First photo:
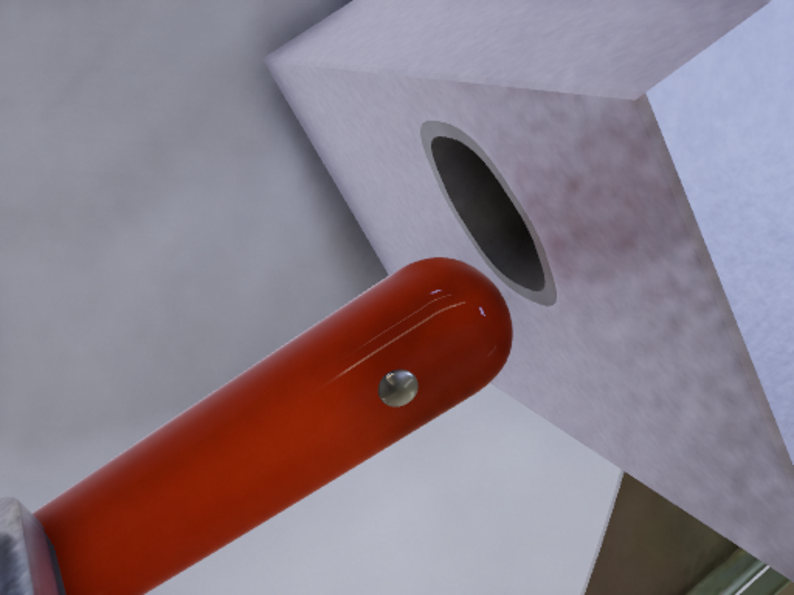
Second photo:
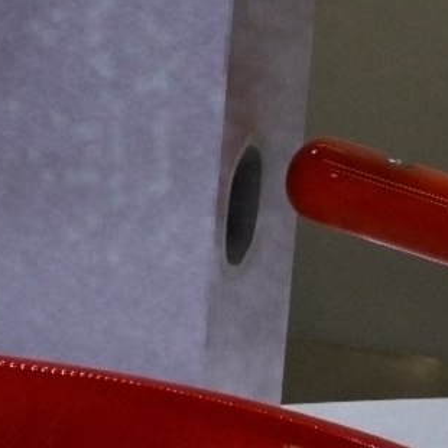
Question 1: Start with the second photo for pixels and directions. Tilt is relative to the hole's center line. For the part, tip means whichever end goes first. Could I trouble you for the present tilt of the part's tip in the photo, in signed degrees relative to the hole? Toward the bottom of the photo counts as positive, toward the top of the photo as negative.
-11°

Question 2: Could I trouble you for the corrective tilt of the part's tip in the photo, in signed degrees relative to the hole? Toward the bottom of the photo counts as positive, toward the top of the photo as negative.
+11°

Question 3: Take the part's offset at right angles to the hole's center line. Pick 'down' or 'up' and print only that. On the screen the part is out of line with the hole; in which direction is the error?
up

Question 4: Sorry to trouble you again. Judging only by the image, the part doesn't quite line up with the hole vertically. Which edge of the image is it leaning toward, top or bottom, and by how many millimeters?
Top, 7 mm

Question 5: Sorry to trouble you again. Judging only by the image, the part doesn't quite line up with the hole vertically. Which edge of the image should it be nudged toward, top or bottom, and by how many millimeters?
Bottom, 7 mm

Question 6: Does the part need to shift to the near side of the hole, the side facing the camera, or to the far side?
near

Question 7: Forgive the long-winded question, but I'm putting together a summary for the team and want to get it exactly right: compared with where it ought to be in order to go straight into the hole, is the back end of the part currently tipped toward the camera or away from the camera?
Away

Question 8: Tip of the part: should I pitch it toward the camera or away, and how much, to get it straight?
Away, 4°

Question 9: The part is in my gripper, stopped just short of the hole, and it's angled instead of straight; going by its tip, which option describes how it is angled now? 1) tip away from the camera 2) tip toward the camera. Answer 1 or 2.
2
